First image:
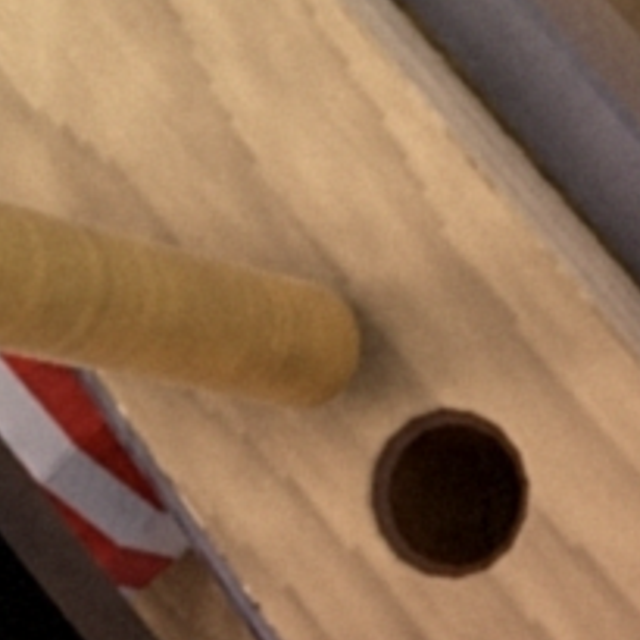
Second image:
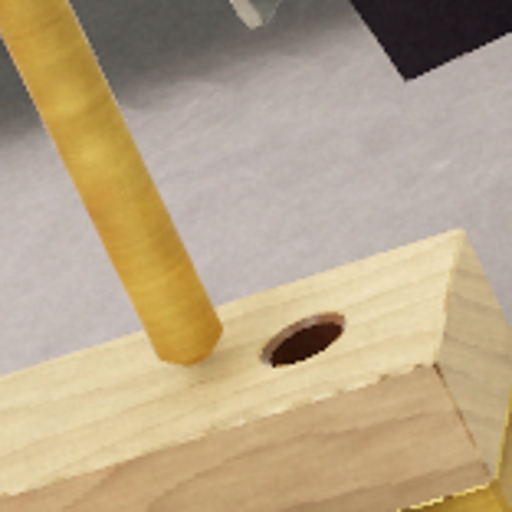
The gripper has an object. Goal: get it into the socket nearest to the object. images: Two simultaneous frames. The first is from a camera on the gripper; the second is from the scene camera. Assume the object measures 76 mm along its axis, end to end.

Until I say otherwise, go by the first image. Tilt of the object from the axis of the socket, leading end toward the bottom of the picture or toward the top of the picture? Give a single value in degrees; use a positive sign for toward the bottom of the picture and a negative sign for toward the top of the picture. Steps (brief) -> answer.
Leading end at (314, 348)
20 mm back along its center line: (103, 300)
If it were straight, that would be at (108, 272)
The difference has a component of 27.8 px toward the bottom of the picture
At about 23.43 px/mm, that's 27.8 / 23.43 = 1.2 mm
Its tail end leans asin(1.2 / 20) = 3° that way, so its leading end points toward the top of the picture
Answer: -3
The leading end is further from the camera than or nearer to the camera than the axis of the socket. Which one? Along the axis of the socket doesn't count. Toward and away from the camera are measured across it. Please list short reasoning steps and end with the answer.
The first image: leading end at (314, 348), socket at (446, 492)
The second image: leading end at (196, 354), socket at (302, 338)
Let g be the gap along the axis, d the offset away from the first image's camera, and s the offset downward in the first image
s ≈ -4.3 mm
In the first image it looks 7.6 mm out along the axis: 0.41 g + 0.91 d + 0.03 s = 7.6
In the second image it looks 2.6 mm out along the axis: 0.91 g - 0.09 d - 0.41 s = 2.6
Solving: g = 1.7 mm, d = 7.7 mm
Answer: Further
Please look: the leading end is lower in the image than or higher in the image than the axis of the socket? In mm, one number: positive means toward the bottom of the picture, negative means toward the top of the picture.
-4.3
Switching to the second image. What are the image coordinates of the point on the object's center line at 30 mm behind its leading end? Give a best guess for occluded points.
(51, 52)
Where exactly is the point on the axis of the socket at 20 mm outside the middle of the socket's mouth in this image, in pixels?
(201, 134)
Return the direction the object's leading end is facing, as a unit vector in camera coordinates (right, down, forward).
[0.41, 0.80, 0.45]
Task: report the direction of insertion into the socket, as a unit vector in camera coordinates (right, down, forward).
[0.43, 0.81, 0.40]
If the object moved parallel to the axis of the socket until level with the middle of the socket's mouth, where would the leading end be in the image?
(204, 371)
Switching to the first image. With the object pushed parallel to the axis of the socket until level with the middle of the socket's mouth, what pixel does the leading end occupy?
(330, 354)
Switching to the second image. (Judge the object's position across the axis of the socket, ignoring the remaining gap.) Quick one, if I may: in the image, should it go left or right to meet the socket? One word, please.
right
